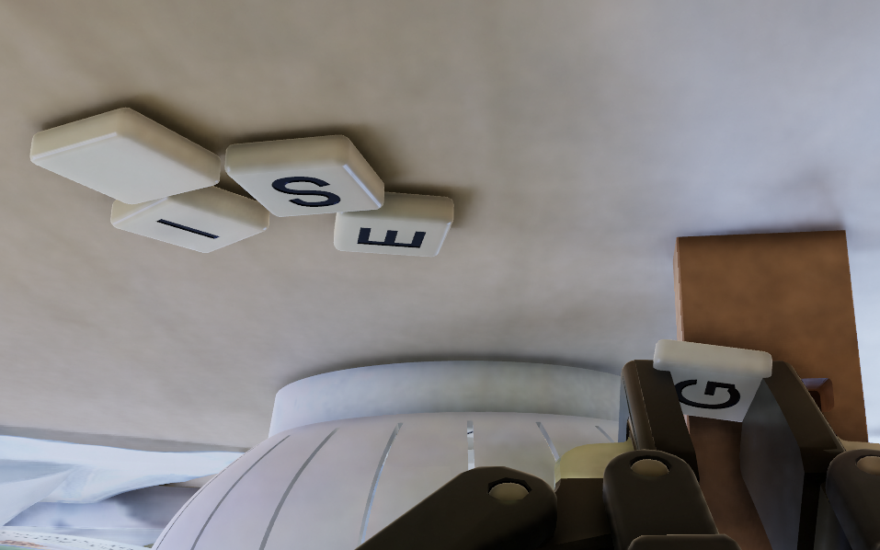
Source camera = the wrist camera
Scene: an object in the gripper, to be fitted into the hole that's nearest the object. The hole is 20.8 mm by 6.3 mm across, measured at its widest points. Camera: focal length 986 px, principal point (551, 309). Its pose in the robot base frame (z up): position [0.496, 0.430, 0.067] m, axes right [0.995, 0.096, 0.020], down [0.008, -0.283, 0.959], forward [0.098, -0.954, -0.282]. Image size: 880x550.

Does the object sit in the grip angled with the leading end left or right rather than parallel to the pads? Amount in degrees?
Right, 2.2°

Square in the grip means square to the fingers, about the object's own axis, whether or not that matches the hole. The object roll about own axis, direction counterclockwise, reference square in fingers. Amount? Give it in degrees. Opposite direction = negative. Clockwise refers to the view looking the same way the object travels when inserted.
-9.1

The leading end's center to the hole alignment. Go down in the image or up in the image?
Up

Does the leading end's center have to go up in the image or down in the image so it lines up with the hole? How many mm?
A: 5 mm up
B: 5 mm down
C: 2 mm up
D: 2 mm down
C

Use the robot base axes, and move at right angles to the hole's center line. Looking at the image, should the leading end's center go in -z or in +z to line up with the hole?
-z

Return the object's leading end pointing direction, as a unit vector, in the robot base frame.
[0.10, -0.96, 0.26]

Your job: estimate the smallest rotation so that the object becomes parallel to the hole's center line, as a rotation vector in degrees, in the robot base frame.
[15, 2, 3]

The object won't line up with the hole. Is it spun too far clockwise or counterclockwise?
It's spun 9.1° too far clockwise.

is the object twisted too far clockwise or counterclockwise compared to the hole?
clockwise

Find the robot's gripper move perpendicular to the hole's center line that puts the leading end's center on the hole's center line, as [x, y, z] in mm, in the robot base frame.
[13.8, 2.3, -2.1]

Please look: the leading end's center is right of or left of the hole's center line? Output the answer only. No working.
Left

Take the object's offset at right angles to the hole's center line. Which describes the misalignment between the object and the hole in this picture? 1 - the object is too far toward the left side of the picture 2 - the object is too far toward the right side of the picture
1

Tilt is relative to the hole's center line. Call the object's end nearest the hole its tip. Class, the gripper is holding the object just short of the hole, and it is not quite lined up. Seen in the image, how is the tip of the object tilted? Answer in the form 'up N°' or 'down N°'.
down 15.0°

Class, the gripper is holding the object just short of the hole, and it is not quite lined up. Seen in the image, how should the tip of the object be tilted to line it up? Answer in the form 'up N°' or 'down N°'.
up 15.0°

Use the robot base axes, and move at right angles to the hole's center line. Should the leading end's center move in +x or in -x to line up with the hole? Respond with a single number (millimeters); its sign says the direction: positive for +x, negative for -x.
14
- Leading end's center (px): (700, 407)
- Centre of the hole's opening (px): (775, 396)
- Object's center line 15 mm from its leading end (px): (711, 367)
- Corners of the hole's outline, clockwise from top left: (717, 381), (831, 377), (835, 411), (719, 415)
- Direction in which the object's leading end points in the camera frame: [0.01, 0.52, 0.85]
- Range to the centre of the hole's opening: 18.5 cm

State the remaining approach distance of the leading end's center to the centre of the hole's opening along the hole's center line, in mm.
Hard to tell when looking along the axis: probably 0 to 11 mm. A look from the side would help.
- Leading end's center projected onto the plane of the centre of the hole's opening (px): (699, 410)
